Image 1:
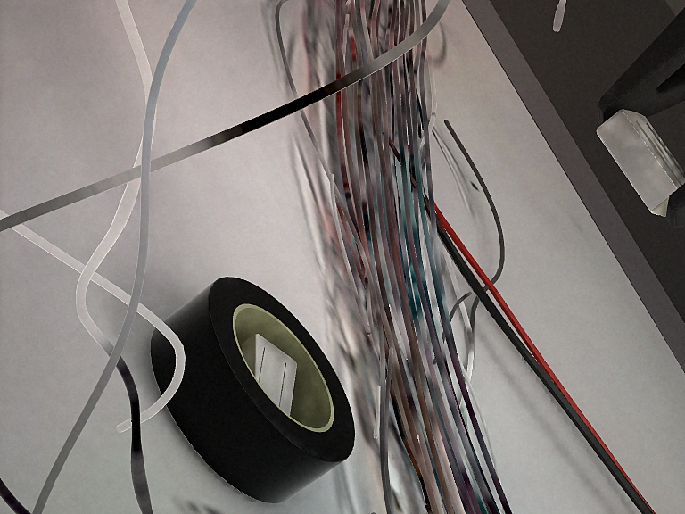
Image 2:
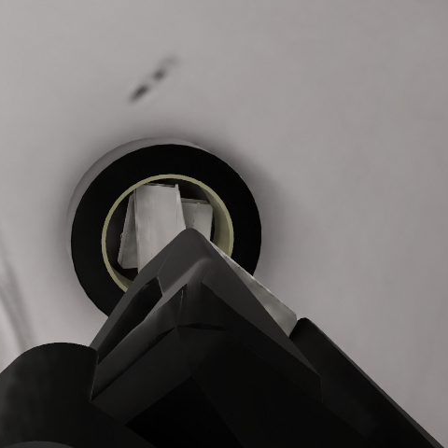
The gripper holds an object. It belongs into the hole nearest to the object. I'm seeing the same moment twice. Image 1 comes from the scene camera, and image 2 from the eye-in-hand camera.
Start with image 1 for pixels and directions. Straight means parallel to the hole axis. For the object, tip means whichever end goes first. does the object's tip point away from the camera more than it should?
no
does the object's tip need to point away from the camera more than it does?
yes
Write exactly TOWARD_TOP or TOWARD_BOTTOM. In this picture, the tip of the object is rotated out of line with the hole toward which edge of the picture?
TOWARD_BOTTOM
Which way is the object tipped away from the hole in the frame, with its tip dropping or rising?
dropping
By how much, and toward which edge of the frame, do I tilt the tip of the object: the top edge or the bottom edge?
2.6° toward the top edge
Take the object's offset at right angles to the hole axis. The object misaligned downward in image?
Yes
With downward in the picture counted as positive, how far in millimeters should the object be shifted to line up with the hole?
-12 mm
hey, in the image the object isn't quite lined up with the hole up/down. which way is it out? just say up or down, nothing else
down
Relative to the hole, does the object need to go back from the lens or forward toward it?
Back from the lens, 4 mm.
